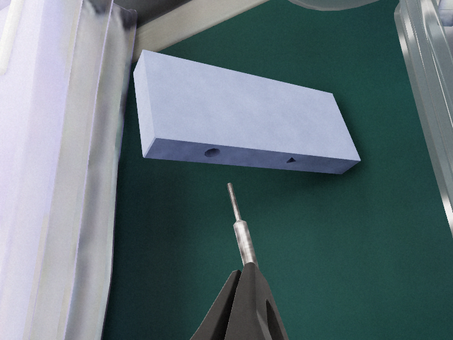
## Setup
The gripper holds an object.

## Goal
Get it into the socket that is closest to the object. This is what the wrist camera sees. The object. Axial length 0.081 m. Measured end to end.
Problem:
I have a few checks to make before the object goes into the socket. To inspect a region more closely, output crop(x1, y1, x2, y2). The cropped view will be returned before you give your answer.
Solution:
crop(130, 100, 280, 250)
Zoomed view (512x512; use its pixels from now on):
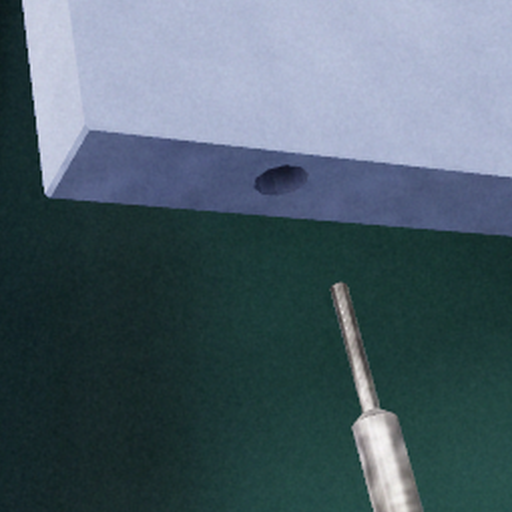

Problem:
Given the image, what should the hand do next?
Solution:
Tilt the object's back end 5° toward the camera, pivoting on its leading end. Shift the object 4.4 mm left and 2.4 mm toward the camera. Then guide it straight in.

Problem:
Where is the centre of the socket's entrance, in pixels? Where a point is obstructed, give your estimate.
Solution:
(281, 180)

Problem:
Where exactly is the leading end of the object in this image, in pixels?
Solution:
(337, 284)

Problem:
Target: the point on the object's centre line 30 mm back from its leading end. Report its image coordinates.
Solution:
(396, 504)

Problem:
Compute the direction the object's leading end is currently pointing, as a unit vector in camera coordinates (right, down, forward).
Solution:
[-0.24, -0.90, 0.37]

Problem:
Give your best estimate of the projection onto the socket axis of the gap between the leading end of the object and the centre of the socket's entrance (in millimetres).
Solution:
15.9 mm

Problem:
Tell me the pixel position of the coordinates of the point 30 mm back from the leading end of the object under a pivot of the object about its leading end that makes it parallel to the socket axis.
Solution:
(388, 501)

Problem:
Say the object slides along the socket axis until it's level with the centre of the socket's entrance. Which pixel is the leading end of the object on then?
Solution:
(314, 182)
